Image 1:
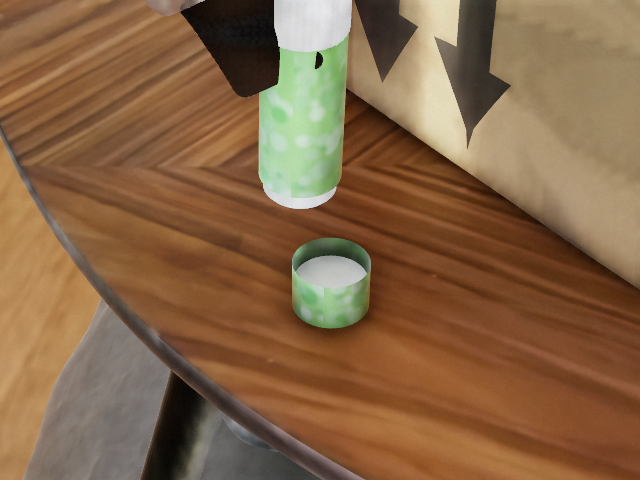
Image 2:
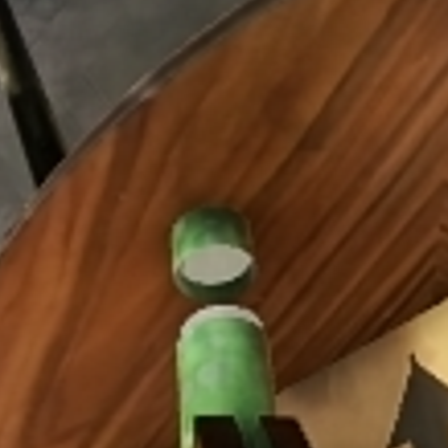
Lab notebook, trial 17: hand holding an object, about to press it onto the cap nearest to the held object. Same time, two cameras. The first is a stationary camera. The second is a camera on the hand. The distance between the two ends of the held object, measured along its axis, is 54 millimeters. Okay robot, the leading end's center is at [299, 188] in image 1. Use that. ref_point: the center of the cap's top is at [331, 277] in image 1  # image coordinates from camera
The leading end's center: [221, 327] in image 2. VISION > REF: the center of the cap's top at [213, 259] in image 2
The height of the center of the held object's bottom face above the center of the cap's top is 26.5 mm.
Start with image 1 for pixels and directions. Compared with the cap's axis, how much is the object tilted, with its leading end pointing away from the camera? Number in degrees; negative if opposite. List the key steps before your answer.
If it were straight, the object would be seen about 52° from end-on
It's seen about 51° from end-on
Its tail end leans 52 - 51 = 1° toward the camera, so its leading end points away from the camera
So: 1
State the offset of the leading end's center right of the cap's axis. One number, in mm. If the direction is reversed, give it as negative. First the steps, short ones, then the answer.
Leading end at [299, 188], cap at [331, 277]
Gap along the axis ≈ 26.5 mm
Pushed straight on, it lands at [299, 278]
Its miss has a component of 32.2 px left
Scale that way ≈ 4.3 px/mm
Offset = 32.2 / 4.3 = 7.5 mm
So: -7.5
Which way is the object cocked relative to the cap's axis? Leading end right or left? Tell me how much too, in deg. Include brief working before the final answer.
Leading end at [299, 188]
30 mm back along its center line: [301, 76]
If it were straight, that would be at [299, 75]
The difference has a component of 1.9 px right
At about 4.79 px/mm, that's 1.9 / 4.79 = 0.4 mm
Its tail end leans asin(0.4 / 30) = 1° that way, so its leading end points left
So: Left, 1 degree
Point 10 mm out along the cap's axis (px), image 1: [332, 244]
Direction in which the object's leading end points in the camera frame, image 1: [-0.02, 0.76, 0.65]
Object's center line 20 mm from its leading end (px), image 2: [229, 409]
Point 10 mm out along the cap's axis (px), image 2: [217, 292]
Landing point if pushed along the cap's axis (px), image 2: [210, 236]
